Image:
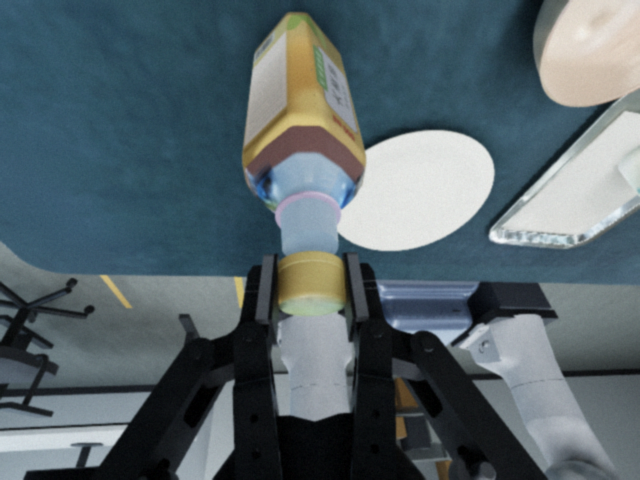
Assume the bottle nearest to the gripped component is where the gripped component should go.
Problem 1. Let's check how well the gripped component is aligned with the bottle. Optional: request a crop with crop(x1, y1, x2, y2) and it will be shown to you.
crop(230, 200, 360, 330)
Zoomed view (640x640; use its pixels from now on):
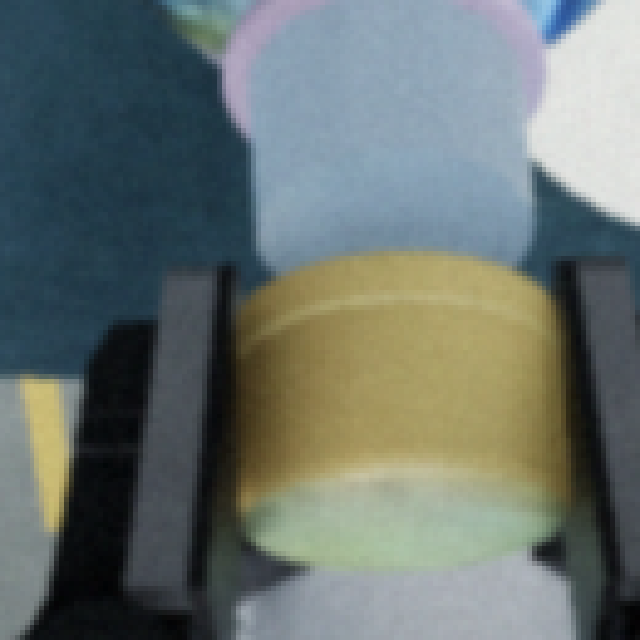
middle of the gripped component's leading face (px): (396, 323)
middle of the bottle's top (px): (395, 235)
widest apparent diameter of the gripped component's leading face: 320 px
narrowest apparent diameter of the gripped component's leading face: 138 px
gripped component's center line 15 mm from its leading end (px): (401, 466)
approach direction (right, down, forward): [-0.06, -0.79, 0.61]
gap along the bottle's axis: 0.004 m
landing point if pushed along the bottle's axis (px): (395, 289)
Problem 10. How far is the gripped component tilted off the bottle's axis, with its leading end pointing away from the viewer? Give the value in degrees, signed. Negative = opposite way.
-7.8
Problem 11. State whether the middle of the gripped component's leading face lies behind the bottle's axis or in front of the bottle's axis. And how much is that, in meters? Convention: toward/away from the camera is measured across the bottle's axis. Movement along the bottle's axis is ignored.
behind, 0.009 m
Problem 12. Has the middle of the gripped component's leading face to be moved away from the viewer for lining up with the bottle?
no
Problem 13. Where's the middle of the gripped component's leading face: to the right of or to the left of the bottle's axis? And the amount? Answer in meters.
0.000 m
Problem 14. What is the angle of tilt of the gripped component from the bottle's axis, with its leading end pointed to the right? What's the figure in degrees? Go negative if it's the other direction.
0.9
